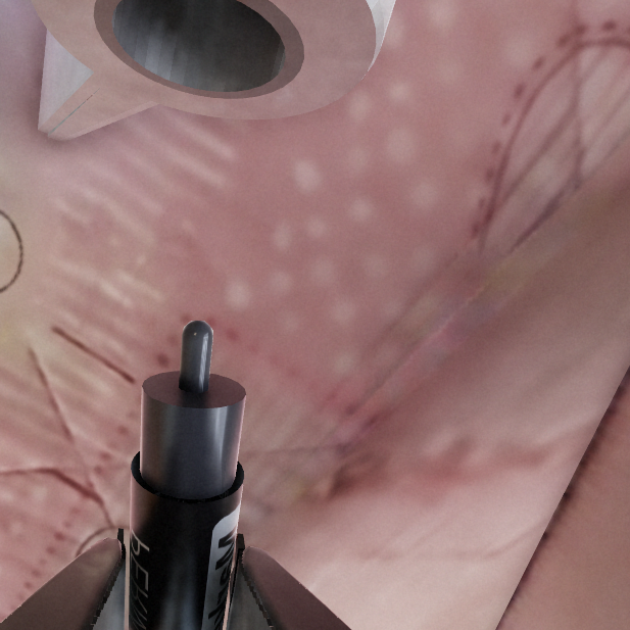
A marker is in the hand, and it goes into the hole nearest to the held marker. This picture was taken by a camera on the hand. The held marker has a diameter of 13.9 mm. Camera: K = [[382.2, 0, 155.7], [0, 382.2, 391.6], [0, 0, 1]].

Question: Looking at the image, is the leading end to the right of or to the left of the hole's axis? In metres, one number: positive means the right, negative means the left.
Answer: 0.0057
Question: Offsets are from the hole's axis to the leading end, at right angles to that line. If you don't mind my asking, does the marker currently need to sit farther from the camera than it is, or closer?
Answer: farther
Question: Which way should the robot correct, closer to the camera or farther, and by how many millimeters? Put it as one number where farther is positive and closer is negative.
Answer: +2.5 mm
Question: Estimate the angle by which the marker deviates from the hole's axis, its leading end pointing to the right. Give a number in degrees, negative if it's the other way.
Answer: -9
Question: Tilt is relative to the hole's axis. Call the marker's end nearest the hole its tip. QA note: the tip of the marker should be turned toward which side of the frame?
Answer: Right
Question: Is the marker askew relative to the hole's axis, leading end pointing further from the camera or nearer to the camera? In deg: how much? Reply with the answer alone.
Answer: nearer, 4°
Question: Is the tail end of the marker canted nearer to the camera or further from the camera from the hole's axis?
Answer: further
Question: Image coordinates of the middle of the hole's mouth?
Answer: (197, 49)
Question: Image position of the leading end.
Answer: (198, 319)
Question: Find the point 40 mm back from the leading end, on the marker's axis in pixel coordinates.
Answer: (177, 596)
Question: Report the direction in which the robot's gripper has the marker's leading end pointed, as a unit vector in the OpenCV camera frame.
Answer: [0.04, -0.93, -0.37]
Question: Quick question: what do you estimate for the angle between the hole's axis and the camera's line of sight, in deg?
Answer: 66°
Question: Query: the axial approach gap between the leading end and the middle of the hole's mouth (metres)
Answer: 0.0238 m
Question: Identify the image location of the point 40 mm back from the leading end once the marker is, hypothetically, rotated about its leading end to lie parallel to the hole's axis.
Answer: (130, 606)
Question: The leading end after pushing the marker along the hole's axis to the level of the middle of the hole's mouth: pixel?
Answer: (263, 47)
